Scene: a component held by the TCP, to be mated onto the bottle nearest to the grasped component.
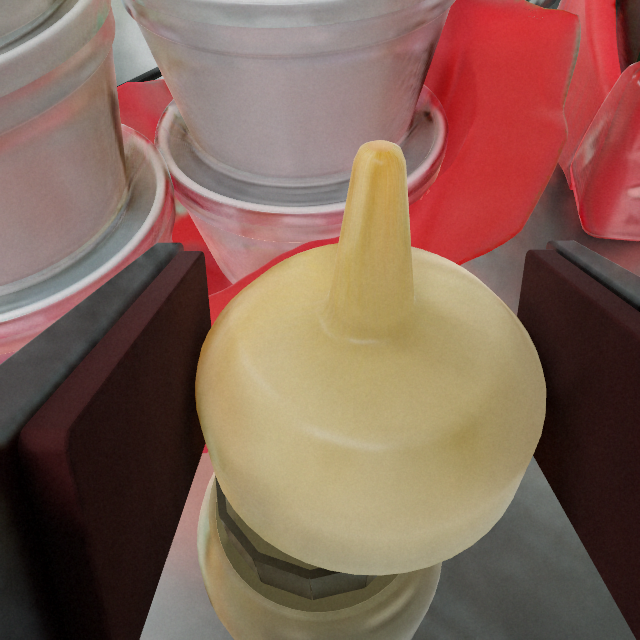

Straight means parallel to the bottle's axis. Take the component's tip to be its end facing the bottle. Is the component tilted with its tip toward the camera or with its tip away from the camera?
It's tilted 5° with its tip toward the camera.
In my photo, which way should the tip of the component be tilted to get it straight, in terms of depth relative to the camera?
Away from the camera
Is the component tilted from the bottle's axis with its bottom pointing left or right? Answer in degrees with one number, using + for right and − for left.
0
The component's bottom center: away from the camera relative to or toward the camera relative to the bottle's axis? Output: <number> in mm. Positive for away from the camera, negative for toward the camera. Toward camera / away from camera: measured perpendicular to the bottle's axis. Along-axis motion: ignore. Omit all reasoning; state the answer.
-4.0
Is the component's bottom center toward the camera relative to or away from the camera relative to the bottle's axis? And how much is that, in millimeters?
Toward, 4.0 mm
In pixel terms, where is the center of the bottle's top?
(316, 468)
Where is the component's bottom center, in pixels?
(363, 421)
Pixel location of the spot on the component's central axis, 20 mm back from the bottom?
(370, 319)
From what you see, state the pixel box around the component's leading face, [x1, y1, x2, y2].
[211, 313, 522, 580]
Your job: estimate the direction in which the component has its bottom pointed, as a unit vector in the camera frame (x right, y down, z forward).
[0.02, 0.70, 0.71]
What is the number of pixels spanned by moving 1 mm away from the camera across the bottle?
5.3
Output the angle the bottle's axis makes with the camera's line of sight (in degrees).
25 deg
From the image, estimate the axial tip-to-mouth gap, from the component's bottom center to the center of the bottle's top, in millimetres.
24.0 mm
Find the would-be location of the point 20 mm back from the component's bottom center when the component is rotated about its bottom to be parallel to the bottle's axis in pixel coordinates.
(370, 331)
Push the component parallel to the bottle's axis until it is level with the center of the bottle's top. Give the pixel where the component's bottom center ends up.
(359, 490)
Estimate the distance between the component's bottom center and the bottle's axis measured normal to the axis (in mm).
8.5 mm
